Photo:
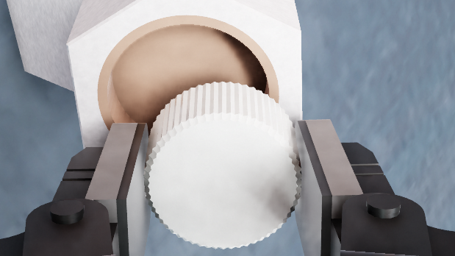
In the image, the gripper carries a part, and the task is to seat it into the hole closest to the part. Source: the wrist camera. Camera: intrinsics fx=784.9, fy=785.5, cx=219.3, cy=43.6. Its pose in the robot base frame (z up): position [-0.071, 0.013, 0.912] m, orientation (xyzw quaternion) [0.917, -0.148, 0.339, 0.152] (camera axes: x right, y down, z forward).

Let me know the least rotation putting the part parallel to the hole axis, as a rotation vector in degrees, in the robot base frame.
[3, 0, 3]
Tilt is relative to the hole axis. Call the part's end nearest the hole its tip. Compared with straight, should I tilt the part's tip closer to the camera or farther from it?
Closer to the camera.
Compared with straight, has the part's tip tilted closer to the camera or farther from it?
Farther from the camera.
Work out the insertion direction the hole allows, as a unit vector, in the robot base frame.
[0.68, 0.07, -0.73]
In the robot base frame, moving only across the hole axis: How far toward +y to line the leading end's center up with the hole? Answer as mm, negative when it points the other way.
12.0
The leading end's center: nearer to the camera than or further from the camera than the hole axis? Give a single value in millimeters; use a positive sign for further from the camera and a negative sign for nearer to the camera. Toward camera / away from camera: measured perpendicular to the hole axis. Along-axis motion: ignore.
10.8
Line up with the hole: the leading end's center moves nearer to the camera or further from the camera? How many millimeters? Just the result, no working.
nearer, 10.8 mm
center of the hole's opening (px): [188, 97]
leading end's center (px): [222, 149]
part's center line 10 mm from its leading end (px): [222, 174]
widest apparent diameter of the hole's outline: 162 px
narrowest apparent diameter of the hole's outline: 139 px
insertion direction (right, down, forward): [0.00, -0.45, 0.89]
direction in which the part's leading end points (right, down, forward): [0.00, -0.38, 0.93]
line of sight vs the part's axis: 29.8°
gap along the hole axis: 2.3 mm
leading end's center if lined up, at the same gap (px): [187, 103]
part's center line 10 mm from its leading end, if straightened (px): [223, 178]
